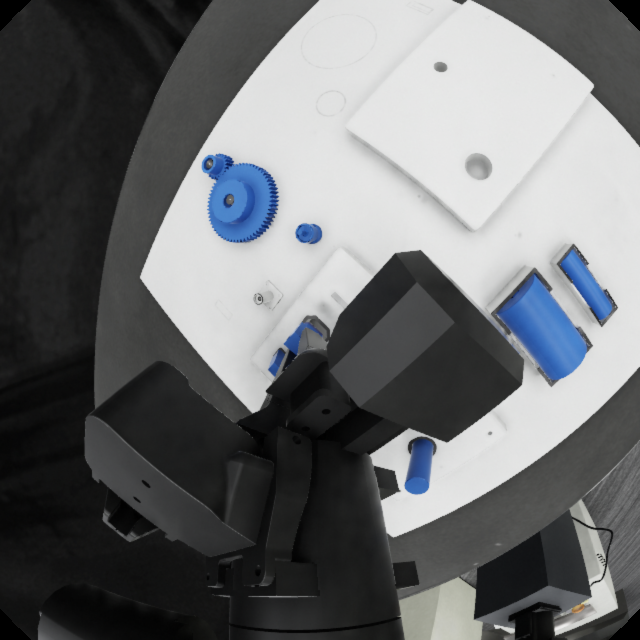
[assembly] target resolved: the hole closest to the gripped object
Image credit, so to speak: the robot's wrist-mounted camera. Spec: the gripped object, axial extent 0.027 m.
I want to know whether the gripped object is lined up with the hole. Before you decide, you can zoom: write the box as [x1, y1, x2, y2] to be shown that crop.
[260, 290, 360, 390]
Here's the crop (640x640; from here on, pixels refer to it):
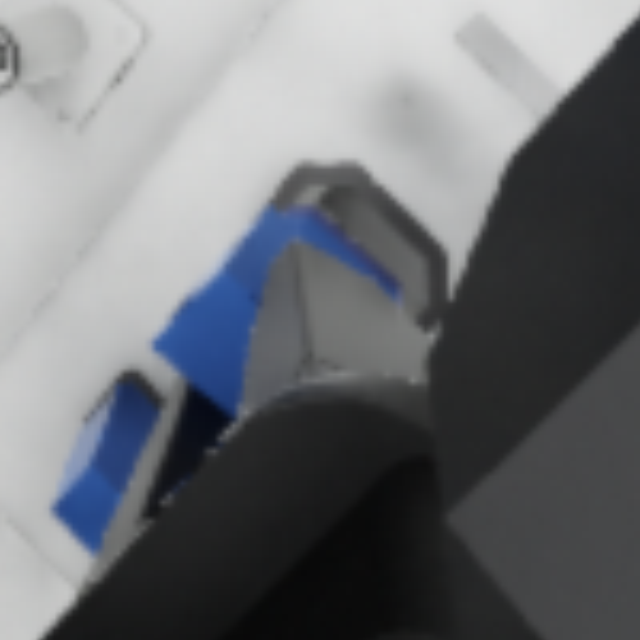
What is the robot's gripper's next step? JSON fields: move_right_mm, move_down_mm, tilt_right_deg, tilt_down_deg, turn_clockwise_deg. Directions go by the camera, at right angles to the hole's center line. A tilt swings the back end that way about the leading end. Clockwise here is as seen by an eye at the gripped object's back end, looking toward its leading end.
{"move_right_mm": 1.5, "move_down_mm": -1.0, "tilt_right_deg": -9, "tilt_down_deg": -8, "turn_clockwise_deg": 0}
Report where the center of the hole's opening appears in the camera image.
(360, 253)
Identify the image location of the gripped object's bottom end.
(335, 268)
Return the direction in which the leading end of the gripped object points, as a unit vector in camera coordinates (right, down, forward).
[0.22, -0.36, 0.90]
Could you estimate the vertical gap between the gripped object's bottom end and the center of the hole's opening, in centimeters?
0.35 cm
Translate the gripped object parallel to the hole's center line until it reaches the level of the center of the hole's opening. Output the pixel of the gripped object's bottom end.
(348, 260)
